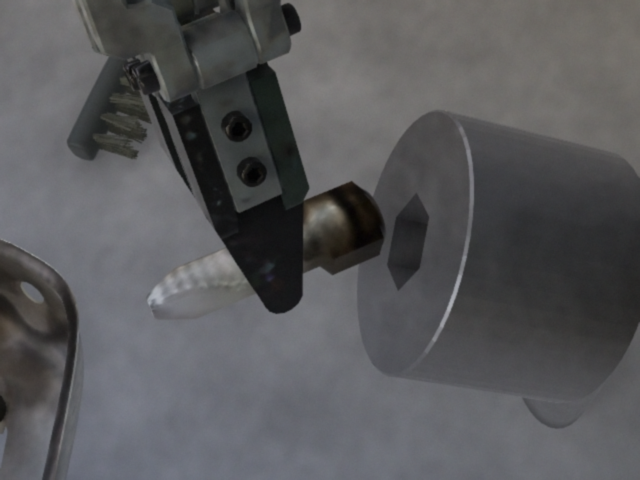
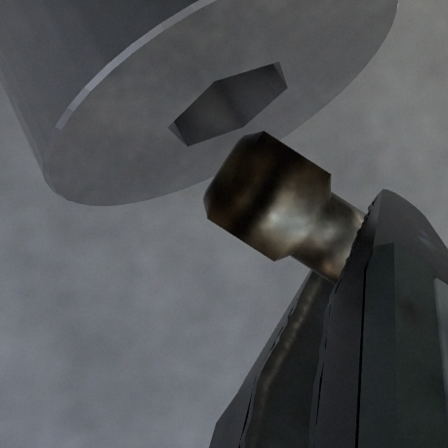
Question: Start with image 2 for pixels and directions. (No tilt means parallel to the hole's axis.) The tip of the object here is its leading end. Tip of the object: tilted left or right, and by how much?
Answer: Left by 27°
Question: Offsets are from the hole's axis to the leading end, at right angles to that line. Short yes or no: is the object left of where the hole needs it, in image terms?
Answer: Yes
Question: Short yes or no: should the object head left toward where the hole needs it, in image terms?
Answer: No
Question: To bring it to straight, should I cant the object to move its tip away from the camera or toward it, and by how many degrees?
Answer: Tip away from the camera, 19°
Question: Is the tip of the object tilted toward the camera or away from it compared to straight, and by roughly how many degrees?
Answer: Toward the camera, 19°
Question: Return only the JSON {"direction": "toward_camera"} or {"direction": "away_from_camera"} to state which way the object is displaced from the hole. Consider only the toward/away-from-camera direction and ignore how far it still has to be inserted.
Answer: {"direction": "away_from_camera"}
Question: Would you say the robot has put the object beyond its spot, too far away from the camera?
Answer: Yes
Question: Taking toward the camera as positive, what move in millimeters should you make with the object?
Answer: 0.7 mm
